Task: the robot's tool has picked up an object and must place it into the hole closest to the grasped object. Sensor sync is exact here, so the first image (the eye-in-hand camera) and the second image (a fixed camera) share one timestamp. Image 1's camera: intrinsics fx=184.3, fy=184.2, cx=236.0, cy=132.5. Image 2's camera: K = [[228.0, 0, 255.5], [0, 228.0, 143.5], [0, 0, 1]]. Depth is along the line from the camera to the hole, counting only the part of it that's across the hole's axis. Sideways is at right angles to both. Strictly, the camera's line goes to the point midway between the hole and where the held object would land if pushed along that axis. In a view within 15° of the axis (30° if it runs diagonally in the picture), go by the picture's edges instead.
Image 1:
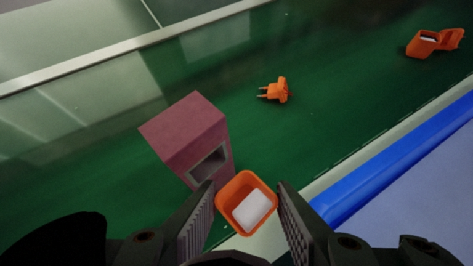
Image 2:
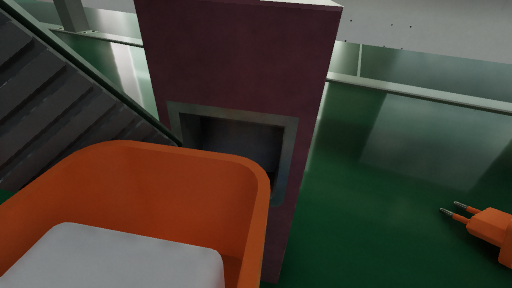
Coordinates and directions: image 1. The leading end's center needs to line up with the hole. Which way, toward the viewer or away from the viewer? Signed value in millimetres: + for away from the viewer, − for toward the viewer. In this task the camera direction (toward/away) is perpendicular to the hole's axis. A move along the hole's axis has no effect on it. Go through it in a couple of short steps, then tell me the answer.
Image 1: leading end at (230, 188), hole at (209, 165)
Image 2: leading end at (192, 207), hole at (231, 160)
Let g be the gap along the axis, d the offset away from image 1's camera, and s the offset to the right in image 1
s ≈ 0.5 mm
In image 1 it looks 23.1 mm out along the axis: 0.92 g + 0.39 d = 23.1
In image 2 it looks -4.0 mm across the axis (right is positive): 0.41 d + 0.91 s = -4.0
Solving: g = 29.7 mm, d = -10.9 mm
Final answer: +10.9
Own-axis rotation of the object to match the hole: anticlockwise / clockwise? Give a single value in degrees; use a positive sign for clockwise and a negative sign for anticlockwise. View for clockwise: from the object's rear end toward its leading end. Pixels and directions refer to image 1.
+1
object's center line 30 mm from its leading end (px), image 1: (260, 220)
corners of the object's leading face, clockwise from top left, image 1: (213, 196), (243, 168), (244, 181), (219, 205)
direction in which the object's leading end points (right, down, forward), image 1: [-0.68, -0.61, 0.41]
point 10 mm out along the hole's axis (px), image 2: (222, 180)
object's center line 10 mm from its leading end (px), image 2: (170, 250)
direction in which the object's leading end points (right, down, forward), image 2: [0.16, -0.57, 0.81]
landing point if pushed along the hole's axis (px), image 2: (228, 134)
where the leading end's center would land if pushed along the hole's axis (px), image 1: (206, 161)
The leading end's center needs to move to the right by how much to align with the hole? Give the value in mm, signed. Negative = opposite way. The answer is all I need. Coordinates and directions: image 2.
+4.4
